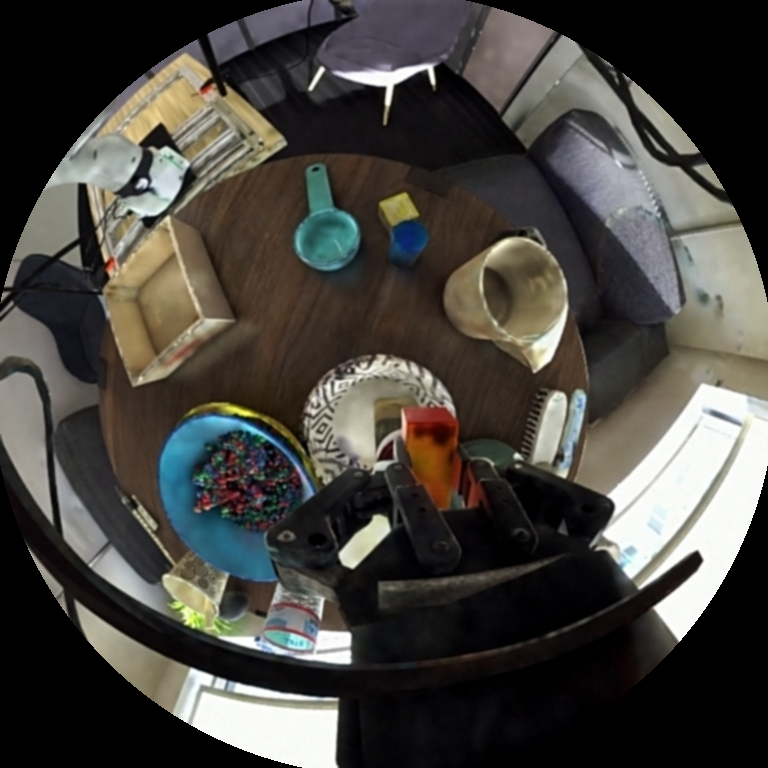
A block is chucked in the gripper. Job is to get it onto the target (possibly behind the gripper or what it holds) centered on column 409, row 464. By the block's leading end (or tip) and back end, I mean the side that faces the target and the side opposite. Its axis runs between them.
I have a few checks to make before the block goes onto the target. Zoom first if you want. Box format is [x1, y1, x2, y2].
[350, 380, 490, 520]
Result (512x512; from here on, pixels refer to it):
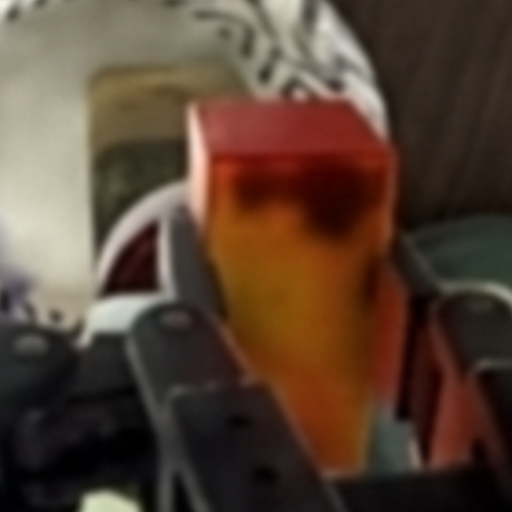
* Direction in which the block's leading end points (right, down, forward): [-0.02, -0.20, 0.98]
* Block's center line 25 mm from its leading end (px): [290, 319]

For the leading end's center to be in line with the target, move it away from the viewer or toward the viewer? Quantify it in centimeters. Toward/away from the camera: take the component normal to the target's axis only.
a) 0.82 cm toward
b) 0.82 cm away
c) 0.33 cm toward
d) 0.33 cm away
b

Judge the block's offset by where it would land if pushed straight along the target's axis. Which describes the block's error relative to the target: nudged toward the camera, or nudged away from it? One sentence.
It's nudged toward the camera.
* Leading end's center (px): [265, 254]

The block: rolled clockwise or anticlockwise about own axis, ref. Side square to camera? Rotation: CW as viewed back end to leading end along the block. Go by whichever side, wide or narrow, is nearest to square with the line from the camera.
Clockwise
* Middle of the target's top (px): [216, 309]
